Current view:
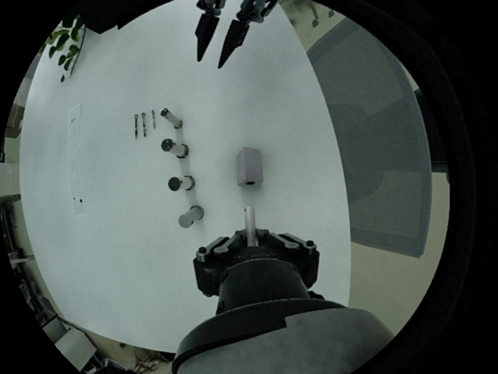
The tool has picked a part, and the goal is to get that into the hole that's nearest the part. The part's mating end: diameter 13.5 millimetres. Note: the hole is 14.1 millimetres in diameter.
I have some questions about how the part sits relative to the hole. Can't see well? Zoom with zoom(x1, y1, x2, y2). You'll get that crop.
zoom(200, 160, 300, 260)
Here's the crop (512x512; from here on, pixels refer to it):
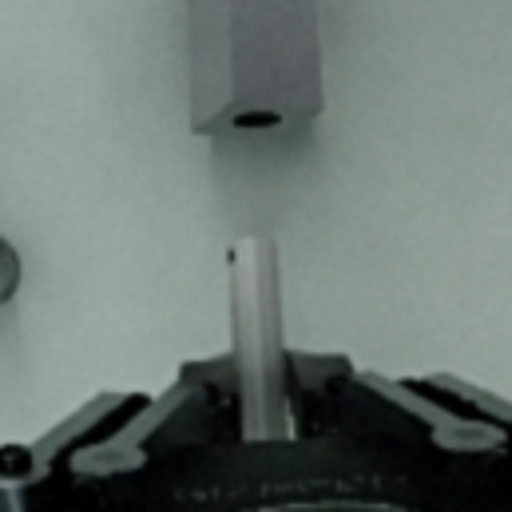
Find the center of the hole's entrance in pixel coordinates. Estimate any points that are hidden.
(257, 120)
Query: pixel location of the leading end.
(252, 245)
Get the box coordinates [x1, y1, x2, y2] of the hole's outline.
[231, 111, 282, 127]
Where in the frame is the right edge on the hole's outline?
(282, 118)
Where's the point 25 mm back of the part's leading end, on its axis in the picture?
(257, 332)
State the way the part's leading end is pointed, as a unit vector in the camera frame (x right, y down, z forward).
[-0.05, -0.88, 0.47]
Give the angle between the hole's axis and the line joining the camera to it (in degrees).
71
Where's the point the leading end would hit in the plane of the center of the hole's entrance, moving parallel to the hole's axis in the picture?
(246, 126)
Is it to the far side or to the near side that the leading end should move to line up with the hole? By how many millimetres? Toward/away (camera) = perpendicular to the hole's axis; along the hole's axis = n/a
Can't tell exactly from this view: probably between 18 mm to the near side and 3 mm to the near side. A closer look or another angle would help.
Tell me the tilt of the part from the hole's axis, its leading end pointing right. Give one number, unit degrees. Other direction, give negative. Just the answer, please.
-1
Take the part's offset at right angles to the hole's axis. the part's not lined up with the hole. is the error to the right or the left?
to the left
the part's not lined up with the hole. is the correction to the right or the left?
to the right
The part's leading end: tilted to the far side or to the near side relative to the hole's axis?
Far side
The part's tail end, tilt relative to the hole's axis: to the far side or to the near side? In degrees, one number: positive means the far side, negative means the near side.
-11
